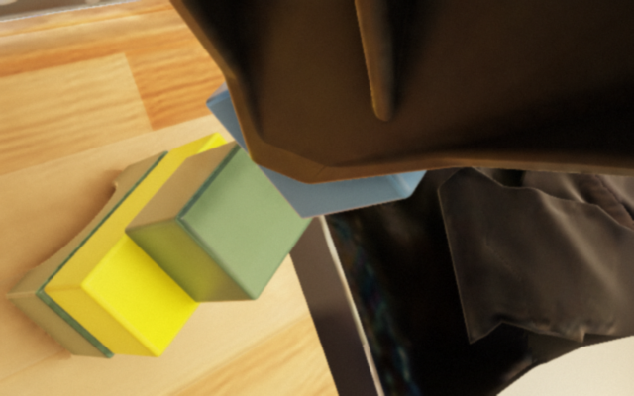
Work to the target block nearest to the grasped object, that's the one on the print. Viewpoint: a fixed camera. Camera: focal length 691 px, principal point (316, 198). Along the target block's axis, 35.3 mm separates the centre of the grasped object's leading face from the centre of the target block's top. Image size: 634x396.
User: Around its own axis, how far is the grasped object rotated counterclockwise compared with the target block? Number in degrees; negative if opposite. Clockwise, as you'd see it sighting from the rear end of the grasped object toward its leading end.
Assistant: -2
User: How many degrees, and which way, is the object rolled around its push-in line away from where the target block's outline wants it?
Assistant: 2° clockwise.
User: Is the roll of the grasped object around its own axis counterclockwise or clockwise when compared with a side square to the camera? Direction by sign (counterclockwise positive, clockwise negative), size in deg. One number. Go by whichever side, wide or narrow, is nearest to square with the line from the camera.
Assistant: 22
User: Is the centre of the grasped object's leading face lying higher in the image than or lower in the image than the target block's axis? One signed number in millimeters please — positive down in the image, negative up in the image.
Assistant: -18
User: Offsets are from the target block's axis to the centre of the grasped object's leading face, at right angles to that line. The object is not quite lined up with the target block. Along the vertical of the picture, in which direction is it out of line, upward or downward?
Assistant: Upward
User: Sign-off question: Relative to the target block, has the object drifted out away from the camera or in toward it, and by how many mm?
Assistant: In toward the camera, 8 mm
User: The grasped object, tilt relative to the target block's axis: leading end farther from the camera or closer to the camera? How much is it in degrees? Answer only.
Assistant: 1 degree farther
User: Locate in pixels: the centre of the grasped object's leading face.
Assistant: (294, 116)
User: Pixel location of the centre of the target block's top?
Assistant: (251, 217)
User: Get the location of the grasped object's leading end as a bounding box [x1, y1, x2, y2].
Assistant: [200, 15, 371, 222]
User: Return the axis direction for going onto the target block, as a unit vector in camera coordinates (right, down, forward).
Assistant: [-0.64, 0.14, 0.76]
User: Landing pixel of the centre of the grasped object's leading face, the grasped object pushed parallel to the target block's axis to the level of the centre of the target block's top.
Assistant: (201, 151)
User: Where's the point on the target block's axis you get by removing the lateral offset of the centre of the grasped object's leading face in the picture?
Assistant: (349, 196)
